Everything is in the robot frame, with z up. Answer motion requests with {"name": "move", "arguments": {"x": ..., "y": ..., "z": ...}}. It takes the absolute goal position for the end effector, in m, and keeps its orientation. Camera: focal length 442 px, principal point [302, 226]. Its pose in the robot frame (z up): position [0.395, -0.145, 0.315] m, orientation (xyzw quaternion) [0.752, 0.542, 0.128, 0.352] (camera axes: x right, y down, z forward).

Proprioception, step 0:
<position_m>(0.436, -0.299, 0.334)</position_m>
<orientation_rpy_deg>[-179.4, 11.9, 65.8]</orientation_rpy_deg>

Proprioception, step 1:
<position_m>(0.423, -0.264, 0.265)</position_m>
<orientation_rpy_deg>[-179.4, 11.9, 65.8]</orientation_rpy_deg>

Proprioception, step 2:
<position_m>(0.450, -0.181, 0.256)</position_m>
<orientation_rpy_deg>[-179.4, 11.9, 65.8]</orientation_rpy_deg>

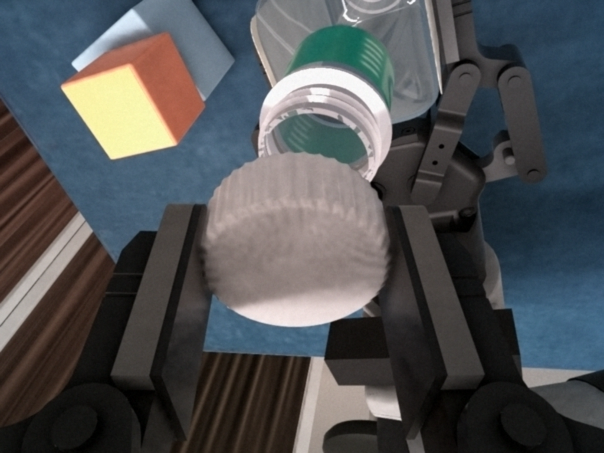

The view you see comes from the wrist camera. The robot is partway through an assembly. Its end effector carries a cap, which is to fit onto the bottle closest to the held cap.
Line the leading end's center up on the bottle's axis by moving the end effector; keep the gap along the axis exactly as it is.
{"name": "move", "arguments": {"x": 0.452, "y": -0.182, "z": 0.256}}
